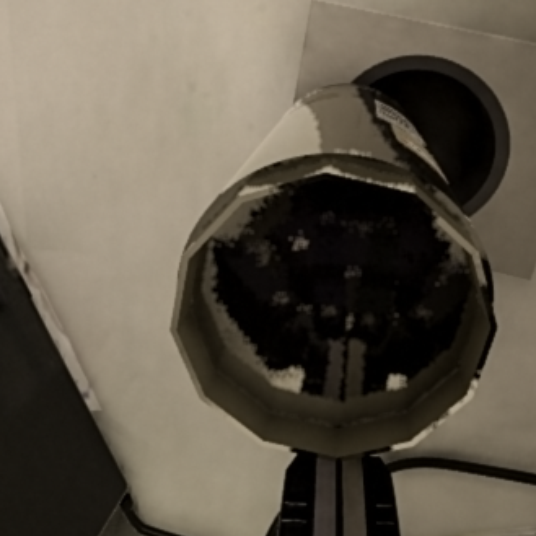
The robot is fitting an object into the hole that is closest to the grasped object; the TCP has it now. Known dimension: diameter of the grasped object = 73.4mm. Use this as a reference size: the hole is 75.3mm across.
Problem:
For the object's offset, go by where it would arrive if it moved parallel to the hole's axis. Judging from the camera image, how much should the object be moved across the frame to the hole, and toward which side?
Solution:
32.9 mm toward the right
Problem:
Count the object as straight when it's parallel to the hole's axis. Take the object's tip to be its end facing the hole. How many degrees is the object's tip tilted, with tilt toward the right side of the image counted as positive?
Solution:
-6°
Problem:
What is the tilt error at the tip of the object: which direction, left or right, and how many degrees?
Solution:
Left, 6°
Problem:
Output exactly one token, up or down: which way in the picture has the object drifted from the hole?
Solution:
down
